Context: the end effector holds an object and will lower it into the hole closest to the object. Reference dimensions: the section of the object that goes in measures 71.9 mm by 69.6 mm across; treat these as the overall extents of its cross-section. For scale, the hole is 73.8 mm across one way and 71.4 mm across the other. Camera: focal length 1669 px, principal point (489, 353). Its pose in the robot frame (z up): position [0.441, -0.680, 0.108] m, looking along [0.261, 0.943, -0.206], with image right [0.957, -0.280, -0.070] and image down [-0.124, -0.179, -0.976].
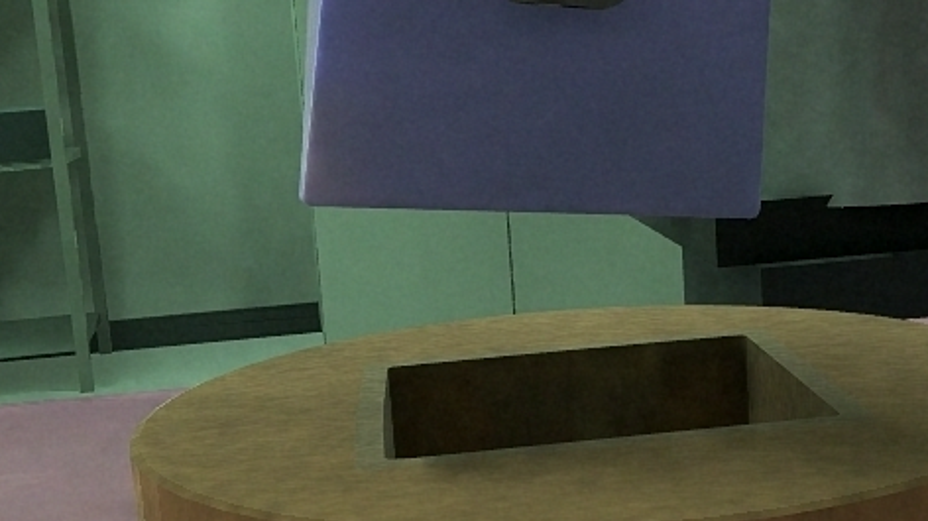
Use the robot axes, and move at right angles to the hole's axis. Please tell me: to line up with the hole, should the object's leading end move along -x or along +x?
+x
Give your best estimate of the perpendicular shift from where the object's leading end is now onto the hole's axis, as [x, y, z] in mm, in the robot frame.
[12.6, -0.8, 0.0]
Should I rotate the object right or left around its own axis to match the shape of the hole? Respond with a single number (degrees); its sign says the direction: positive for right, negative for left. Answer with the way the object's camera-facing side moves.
-4
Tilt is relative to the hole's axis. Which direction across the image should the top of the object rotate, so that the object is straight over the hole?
Left
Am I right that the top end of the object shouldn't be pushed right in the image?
Yes
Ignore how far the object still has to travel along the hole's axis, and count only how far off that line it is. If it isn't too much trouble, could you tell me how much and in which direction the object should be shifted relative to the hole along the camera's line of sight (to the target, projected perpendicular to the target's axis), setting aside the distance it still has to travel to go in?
3.1 mm away from the camera
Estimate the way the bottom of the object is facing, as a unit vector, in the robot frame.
[-0.13, -0.08, -0.99]
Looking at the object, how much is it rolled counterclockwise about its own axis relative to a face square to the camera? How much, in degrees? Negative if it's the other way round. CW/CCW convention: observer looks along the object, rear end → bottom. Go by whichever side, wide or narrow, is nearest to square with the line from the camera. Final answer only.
+9
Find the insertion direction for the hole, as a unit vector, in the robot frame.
[0.00, 0.00, -1.00]
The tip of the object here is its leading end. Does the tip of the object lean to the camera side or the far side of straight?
It leans to the camera side, by 6°.
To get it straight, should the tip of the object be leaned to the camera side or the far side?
Lean it 6° to the far side.
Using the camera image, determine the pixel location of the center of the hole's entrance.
(587, 389)
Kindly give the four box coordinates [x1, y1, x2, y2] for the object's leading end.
[291, 200, 767, 219]
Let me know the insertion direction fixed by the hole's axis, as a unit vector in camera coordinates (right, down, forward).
[0.07, 0.98, 0.21]
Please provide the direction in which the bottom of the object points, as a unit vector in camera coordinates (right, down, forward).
[-0.03, 0.99, 0.10]
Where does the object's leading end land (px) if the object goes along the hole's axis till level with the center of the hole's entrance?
(518, 398)
